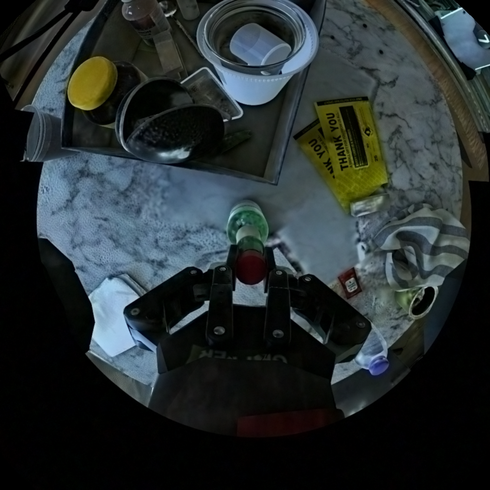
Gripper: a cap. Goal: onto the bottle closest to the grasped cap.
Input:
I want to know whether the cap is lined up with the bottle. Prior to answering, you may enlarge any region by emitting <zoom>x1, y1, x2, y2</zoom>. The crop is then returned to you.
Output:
<zoom>200, 200, 300, 300</zoom>
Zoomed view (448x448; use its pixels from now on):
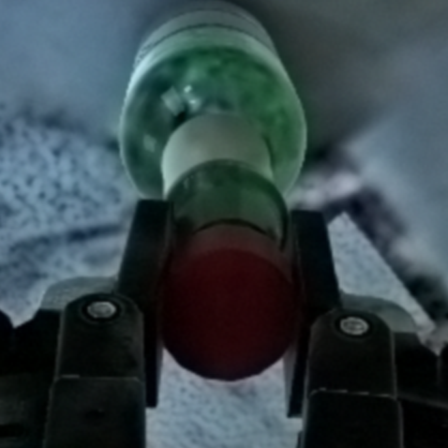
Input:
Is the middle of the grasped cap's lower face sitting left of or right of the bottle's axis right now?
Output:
Left
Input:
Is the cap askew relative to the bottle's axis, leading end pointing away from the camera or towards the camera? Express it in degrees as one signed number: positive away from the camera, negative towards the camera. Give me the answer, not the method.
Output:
+4
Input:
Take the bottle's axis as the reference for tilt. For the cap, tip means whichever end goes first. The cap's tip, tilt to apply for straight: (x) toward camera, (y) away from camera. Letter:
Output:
x
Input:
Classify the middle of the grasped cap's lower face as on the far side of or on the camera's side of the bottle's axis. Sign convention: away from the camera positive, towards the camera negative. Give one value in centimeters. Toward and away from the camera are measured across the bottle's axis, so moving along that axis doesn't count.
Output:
+0.3
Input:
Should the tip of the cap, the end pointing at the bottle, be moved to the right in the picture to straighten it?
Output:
No
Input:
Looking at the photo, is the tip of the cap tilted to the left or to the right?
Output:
To the right.
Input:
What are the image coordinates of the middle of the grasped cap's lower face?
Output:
(227, 286)
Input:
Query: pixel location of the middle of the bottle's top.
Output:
(228, 264)
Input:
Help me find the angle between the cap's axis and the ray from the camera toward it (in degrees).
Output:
20
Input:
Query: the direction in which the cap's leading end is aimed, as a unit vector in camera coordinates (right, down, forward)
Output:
[0.04, -0.26, 0.96]
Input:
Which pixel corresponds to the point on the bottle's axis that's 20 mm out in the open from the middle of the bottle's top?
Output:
(234, 313)
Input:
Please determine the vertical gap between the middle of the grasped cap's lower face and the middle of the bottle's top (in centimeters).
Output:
0.2
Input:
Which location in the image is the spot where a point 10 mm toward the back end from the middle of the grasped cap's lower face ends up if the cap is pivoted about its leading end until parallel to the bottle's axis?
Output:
(230, 310)
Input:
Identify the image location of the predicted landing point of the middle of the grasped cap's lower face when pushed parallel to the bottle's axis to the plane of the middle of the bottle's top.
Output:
(227, 282)
